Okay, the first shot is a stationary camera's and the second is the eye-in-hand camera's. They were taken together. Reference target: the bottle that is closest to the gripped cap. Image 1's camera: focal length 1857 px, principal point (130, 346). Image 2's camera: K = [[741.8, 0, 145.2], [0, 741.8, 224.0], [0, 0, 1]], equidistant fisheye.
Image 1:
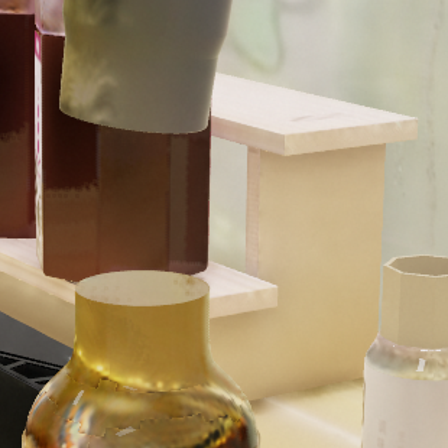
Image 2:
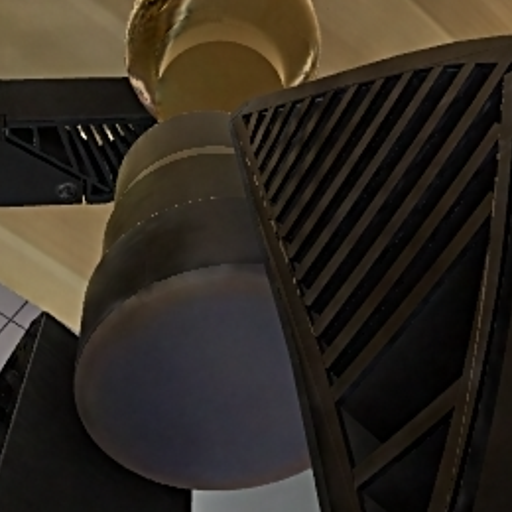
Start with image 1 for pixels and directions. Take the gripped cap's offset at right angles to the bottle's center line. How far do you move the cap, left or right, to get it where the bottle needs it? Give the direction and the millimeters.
1.9 mm right
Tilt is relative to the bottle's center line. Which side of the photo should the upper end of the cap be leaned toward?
The left.
